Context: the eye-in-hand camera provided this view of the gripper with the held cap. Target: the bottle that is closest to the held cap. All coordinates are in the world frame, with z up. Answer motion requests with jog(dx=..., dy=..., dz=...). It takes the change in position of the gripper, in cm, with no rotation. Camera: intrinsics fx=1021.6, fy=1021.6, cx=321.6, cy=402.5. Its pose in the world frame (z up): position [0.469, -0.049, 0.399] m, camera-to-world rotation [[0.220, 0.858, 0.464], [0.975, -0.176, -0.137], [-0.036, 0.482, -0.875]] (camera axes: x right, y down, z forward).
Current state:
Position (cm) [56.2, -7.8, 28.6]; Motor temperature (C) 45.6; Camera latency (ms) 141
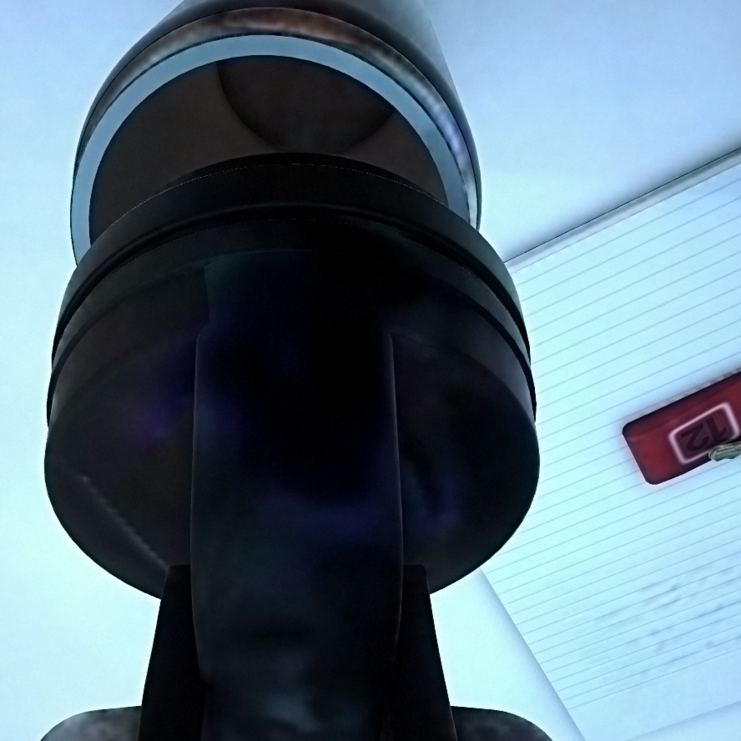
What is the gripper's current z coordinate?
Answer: 28.6

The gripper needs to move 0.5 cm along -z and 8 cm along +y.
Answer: jog(dx=0.0, dy=8.0, dz=-0.5)

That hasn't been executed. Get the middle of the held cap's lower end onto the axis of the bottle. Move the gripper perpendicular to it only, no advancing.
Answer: jog(dx=-0.6, dy=-0.5, dz=0.0)

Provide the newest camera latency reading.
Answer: 141 ms
